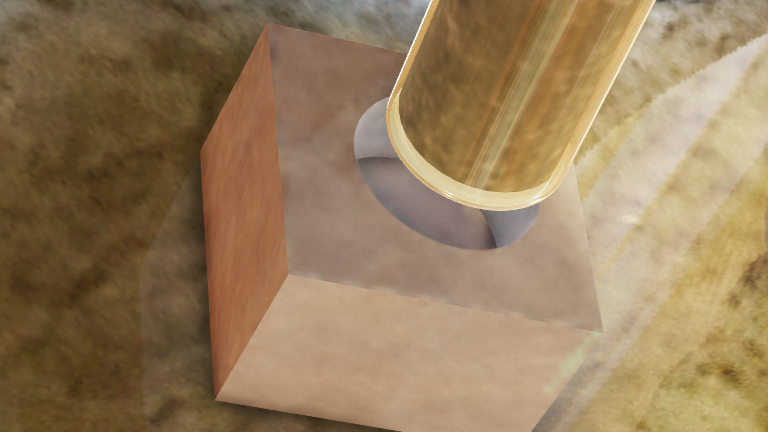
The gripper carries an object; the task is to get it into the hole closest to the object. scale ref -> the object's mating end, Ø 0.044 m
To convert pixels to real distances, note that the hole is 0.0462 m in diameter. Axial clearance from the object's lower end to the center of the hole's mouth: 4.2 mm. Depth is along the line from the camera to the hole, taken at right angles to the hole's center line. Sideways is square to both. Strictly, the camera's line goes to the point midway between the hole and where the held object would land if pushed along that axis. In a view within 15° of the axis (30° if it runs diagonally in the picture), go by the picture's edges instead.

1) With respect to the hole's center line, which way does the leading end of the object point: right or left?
right

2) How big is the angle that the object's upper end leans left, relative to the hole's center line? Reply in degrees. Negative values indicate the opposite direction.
5

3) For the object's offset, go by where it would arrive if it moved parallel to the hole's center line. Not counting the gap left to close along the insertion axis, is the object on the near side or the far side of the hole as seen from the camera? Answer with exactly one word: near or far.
far

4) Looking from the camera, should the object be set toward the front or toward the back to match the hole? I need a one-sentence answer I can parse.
It should be set toward the front.

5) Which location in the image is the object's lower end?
(474, 143)

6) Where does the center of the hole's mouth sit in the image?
(447, 169)

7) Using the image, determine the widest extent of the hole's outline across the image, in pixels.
202

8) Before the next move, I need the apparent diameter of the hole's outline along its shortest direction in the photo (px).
134

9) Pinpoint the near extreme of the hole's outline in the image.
(410, 228)

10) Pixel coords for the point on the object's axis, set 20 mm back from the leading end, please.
(502, 84)

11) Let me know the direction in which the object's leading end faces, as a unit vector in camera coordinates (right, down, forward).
[-0.29, 0.64, 0.71]

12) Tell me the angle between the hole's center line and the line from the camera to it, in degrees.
48

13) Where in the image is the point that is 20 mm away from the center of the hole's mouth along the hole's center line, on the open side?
(483, 113)

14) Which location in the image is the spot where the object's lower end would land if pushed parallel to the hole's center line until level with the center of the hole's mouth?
(466, 155)
